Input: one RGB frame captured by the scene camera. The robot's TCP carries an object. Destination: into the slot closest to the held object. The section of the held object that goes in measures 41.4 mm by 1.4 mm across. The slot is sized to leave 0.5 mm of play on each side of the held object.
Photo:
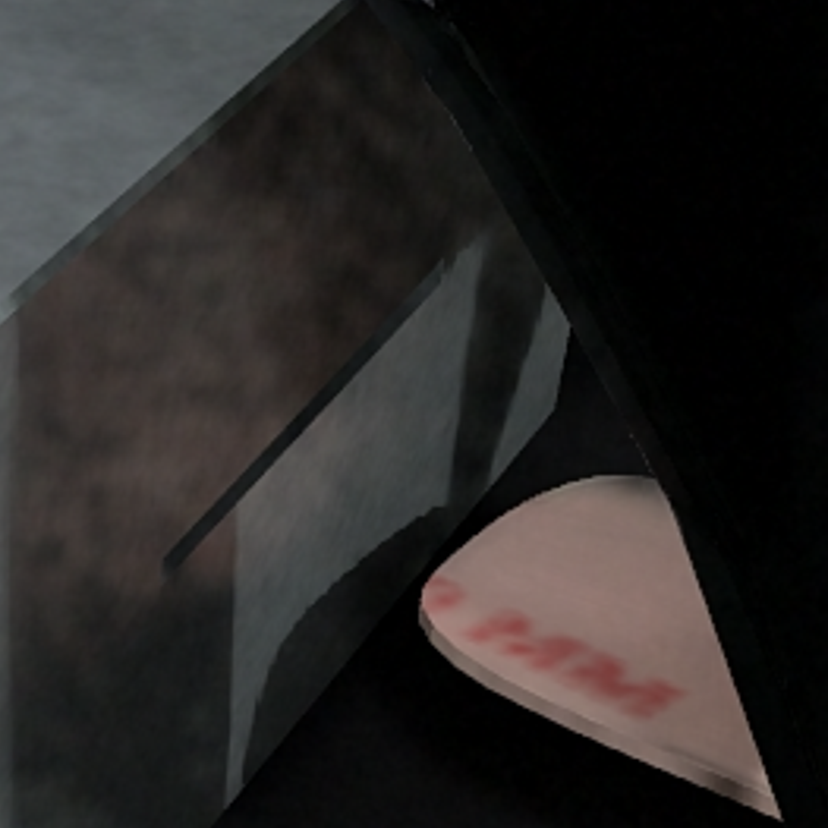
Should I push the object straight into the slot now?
Not yet. Tilt the object's tail end 4° away from the camera, pivoting on its leading end. Turn it 12° counterclockwise, as seen from its tail end. Move the object 4.8 mm up in the image and 22.6 mm towards the camera. Then slide it straight in.

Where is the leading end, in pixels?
(477, 540)

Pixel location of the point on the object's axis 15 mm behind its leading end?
(658, 604)

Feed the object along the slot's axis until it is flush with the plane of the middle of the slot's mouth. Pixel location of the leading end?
(375, 502)

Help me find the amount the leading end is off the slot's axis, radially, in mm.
23.1 mm
